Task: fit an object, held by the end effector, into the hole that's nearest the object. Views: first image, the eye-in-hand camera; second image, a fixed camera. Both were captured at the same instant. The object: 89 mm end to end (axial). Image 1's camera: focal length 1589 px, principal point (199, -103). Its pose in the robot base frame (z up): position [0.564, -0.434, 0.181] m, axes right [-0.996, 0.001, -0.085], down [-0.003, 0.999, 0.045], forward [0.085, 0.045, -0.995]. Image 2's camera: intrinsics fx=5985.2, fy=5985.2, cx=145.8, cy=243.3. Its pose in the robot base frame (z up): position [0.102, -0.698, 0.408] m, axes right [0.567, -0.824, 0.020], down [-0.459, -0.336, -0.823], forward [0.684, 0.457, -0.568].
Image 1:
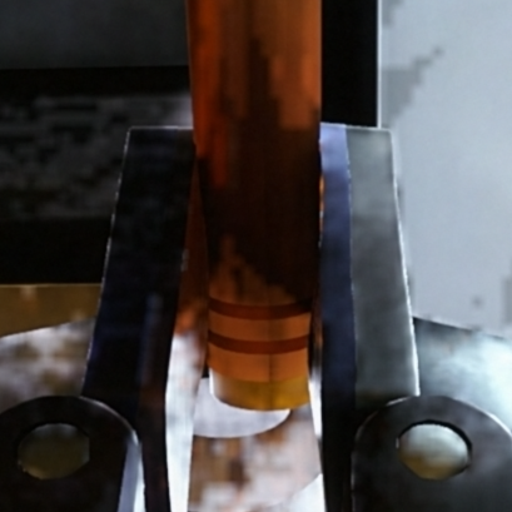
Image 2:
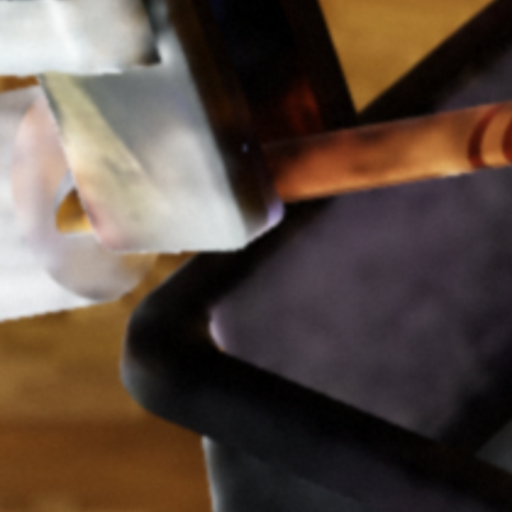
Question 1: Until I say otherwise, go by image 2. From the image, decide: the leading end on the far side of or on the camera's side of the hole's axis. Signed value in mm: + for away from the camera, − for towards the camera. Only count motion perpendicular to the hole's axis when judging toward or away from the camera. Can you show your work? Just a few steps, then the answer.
Image 2: leading end at (81, 206), hole at (90, 190)
Image 1: leading end at (264, 393), hole at (223, 406)
Let g be the gap along the axis, d the offset away from image 2's camera, and s the offset downward in image 2
s ≈ 1.6 mm
In image 2 it looks -1.3 mm out along the axis: 0.73 g + 0.69 d = -1.3
In image 1 it looks 4.3 mm across the axis (right is positive): -0.9 d + 0.44 s = 4.3
Solving: g = 2.0 mm, d = -4.0 mm
Answer: -4.0
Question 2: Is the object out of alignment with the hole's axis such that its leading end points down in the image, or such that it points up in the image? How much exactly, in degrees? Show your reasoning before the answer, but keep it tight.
Leading end at (81, 206)
50 mm back along its center line: (408, 150)
If it were straight, that would be at (406, 145)
The difference has a component of 5.5 px down in the image
At about 9.13 px/mm, that's 5.5 / 9.13 = 0.6 mm
Its back end leans asin(0.6 / 50) = 1° that way, so its leading end points up in the image
Answer: 1° up
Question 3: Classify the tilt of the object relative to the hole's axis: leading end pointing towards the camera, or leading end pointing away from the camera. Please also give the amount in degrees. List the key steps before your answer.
Leading end at (81, 206)
50 mm back along its center line: (408, 150)
If it were straight, that would be at (406, 145)
The difference has a component of 0.9 px away from the camera
At about 5.93 px/mm, that's 0.9 / 5.93 = 0.2 mm
Its back end leans asin(0.2 / 50) = 0° that way
Answer: 0°
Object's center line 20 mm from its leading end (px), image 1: (260, 253)
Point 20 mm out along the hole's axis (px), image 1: (216, 270)
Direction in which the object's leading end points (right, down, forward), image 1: [0.04, 0.84, 0.53]
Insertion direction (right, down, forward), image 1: [0.04, 0.84, 0.54]
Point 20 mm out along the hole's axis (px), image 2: (215, 166)
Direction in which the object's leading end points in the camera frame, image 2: [-0.72, 0.12, 0.68]
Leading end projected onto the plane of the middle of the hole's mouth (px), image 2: (69, 208)
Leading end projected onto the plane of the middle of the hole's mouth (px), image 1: (265, 406)
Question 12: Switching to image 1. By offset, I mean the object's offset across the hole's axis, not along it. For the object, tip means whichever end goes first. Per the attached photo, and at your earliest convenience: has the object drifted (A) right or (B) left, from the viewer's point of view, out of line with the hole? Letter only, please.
A
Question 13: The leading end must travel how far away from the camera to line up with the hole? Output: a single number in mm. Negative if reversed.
0.2
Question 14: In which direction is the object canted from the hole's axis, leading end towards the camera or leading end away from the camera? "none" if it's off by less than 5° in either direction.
none
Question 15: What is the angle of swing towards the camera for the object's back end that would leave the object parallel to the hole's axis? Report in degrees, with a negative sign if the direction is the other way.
1
